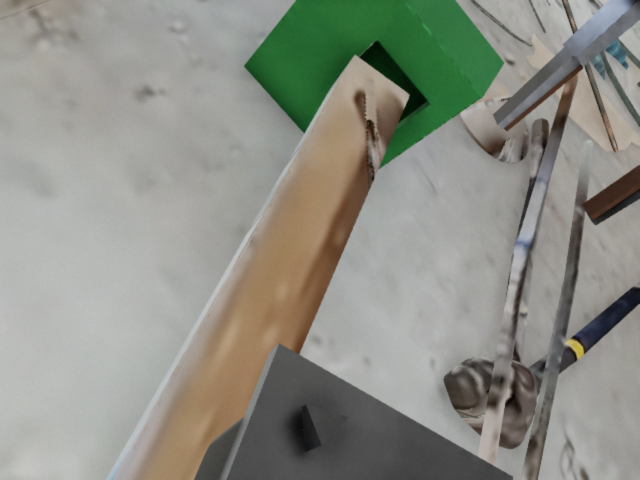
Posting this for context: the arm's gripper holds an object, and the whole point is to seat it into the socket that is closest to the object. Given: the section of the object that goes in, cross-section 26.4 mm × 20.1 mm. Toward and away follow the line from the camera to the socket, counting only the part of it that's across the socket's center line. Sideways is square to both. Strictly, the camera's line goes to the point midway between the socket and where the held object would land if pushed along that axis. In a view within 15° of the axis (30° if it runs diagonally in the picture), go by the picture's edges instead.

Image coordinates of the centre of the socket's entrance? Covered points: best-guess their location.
[381, 91]
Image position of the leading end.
[369, 90]
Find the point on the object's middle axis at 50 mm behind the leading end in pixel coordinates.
[322, 174]
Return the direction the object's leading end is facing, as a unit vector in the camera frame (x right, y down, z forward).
[0.38, -0.73, 0.56]
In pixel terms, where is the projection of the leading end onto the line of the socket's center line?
[376, 96]
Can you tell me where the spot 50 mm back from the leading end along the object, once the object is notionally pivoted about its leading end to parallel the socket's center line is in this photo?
[309, 152]
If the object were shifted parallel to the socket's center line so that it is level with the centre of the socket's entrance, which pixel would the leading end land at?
[375, 85]
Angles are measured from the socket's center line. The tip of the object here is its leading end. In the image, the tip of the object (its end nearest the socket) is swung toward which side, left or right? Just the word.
left
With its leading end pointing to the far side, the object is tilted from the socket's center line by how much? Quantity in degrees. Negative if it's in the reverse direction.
-5.0
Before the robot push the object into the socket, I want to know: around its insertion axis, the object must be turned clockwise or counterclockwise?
Clockwise
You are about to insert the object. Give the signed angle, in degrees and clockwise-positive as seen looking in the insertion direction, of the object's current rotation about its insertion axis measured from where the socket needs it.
-8.1°
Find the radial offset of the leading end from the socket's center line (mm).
3.5 mm
